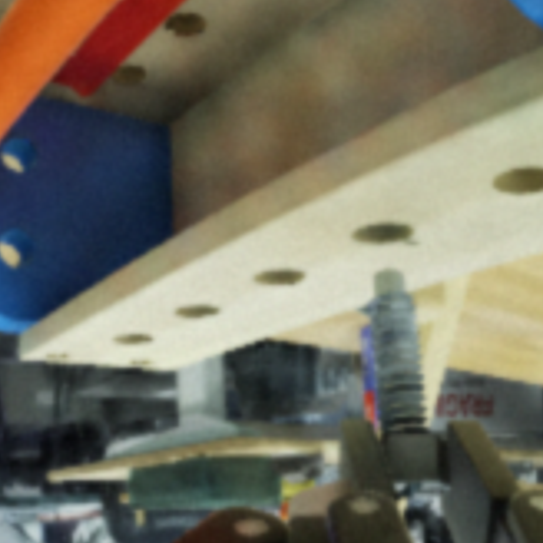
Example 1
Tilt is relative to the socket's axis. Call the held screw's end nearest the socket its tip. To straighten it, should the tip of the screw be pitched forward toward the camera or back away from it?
The tip should be pitched forward toward the camera.
